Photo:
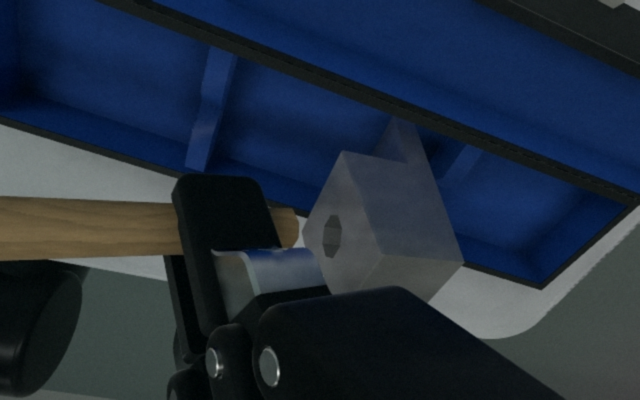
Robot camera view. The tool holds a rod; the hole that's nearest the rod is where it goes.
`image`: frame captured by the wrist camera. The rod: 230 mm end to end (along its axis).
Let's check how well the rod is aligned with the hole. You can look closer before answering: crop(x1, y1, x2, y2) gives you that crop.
crop(250, 180, 370, 300)
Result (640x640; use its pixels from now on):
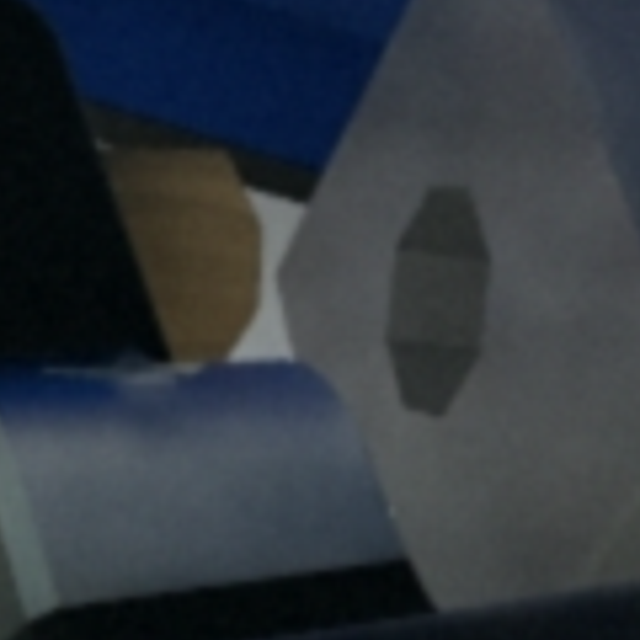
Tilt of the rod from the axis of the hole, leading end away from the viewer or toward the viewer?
Away
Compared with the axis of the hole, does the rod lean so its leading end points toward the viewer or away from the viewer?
Away
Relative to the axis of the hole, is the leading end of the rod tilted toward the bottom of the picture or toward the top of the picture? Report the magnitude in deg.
Up, 5°
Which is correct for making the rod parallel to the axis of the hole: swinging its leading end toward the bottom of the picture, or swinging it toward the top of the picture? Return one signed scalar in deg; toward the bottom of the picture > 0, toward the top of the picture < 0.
5
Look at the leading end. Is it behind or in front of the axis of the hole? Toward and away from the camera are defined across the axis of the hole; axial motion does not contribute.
In front
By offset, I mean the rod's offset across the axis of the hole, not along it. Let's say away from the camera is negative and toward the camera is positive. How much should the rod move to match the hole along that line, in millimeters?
-3 mm
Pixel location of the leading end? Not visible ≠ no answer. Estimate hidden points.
(207, 261)
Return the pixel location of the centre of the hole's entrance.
(435, 300)
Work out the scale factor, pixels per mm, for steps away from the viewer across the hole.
7.3
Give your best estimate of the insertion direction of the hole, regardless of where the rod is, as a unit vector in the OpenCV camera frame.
[0.91, 0.14, 0.39]
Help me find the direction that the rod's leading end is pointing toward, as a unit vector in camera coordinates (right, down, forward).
[0.80, 0.05, 0.60]
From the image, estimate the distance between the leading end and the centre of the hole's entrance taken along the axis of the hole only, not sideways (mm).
15 mm
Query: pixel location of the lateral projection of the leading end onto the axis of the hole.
(187, 271)
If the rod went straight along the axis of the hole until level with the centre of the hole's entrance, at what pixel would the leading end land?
(459, 291)
